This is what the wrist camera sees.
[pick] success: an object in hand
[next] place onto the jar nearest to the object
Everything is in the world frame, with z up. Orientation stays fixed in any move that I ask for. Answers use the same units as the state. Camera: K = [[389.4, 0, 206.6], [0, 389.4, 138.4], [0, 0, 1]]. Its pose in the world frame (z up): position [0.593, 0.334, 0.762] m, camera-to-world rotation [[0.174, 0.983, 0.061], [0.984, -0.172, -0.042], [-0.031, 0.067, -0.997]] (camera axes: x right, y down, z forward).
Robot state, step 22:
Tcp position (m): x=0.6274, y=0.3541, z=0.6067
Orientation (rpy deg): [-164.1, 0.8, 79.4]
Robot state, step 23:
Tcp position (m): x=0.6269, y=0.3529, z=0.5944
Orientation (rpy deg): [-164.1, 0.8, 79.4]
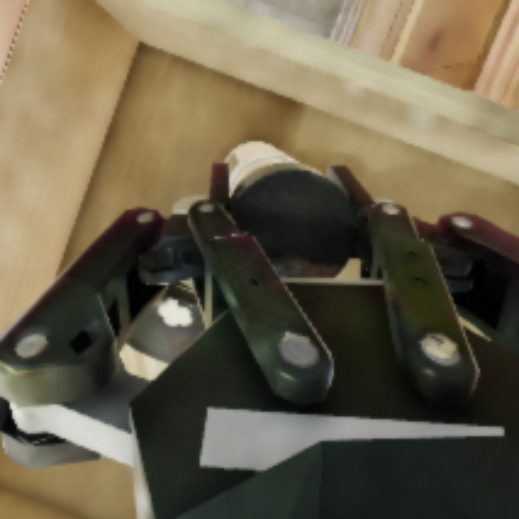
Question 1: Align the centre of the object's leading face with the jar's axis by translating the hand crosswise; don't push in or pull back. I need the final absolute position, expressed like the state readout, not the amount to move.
x=0.6272, y=0.3532, z=0.5944
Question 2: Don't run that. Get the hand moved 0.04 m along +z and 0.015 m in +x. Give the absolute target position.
x=0.6419, y=0.3529, z=0.6344
